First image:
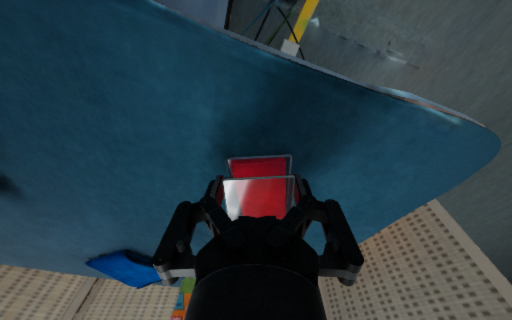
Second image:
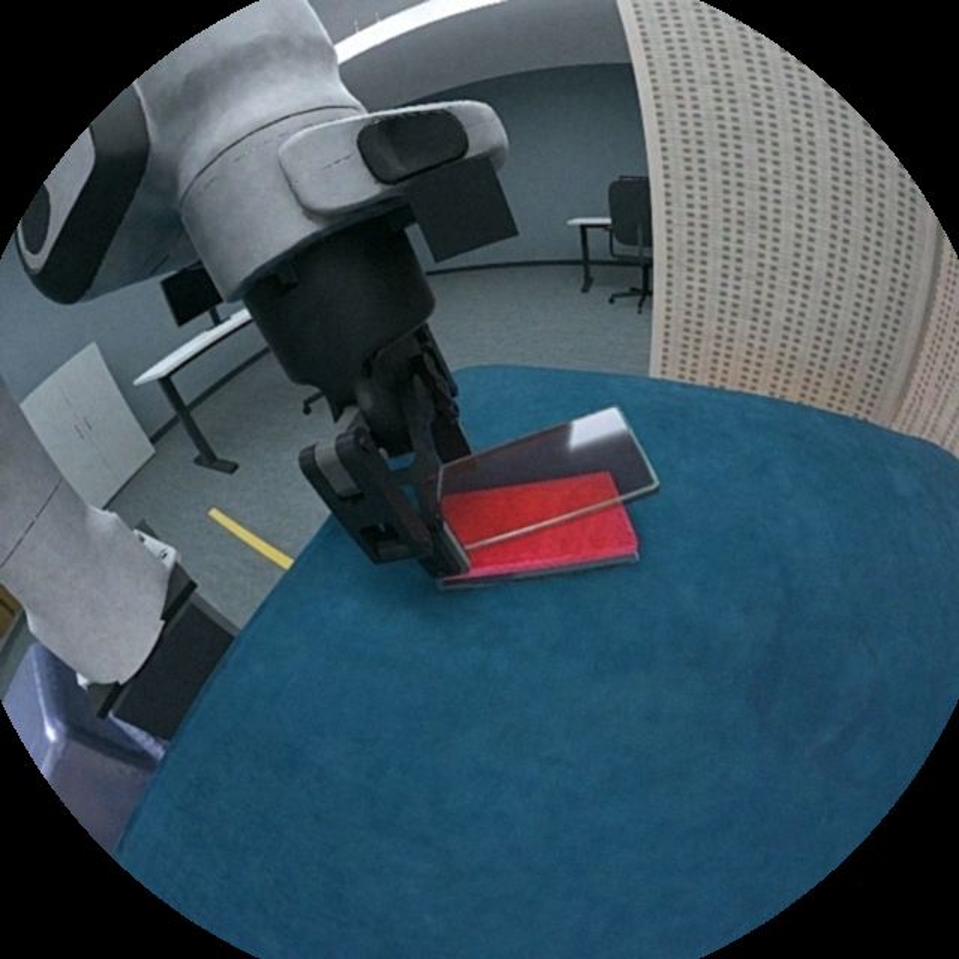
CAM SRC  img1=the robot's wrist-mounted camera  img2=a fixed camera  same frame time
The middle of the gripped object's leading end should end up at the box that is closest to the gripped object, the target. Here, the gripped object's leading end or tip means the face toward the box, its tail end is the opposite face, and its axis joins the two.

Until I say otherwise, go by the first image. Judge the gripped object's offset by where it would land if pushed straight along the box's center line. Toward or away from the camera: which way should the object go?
Toward the camera
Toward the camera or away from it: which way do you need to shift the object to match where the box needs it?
Toward
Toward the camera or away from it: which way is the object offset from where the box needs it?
Away
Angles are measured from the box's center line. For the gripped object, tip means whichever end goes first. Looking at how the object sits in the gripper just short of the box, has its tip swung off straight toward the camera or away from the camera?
Its tip has swung 16° away from the camera.
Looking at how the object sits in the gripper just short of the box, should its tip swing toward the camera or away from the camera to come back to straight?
Its tip should swing 16° toward the camera.
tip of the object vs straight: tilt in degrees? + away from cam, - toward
+16°
